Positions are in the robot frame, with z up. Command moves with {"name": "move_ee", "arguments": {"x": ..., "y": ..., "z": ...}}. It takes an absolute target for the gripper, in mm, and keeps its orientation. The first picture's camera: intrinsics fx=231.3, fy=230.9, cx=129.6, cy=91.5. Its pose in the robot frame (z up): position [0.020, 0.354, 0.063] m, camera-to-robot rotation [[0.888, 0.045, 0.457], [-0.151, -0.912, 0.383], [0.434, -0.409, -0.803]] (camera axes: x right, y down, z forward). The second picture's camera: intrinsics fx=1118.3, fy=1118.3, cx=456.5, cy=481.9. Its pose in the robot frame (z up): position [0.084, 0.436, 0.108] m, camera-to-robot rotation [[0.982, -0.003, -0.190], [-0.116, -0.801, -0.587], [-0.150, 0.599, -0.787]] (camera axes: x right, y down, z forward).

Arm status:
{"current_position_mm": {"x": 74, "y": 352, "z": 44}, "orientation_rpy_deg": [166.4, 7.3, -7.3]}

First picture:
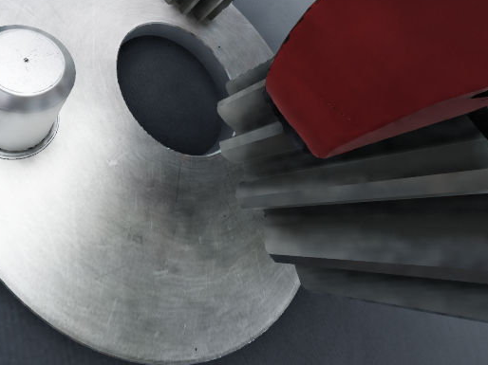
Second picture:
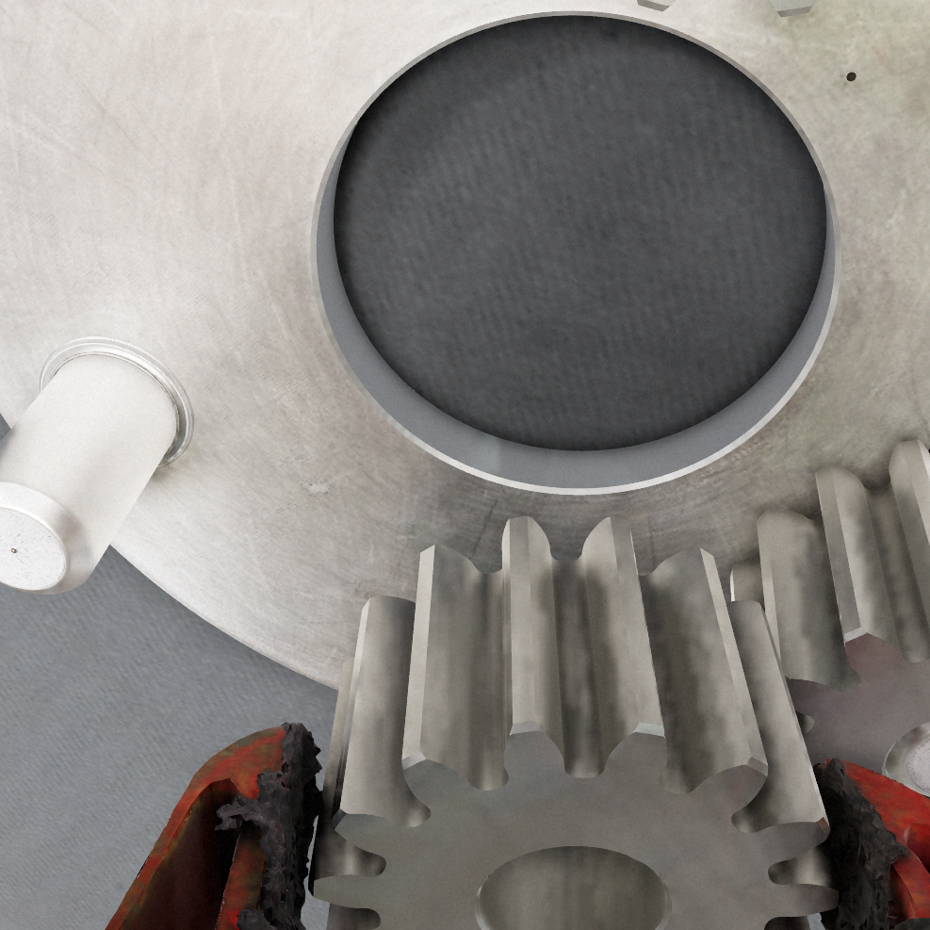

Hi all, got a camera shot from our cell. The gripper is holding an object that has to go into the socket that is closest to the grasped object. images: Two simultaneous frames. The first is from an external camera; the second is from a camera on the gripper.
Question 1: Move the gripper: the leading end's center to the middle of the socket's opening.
{"name": "move_ee", "arguments": {"x": 75, "y": 384, "z": 20}}
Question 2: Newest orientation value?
[166.4, 7.3, -7.3]
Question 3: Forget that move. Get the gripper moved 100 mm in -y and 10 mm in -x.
{"name": "move_ee", "arguments": {"x": 64, "y": 252, "z": 44}}
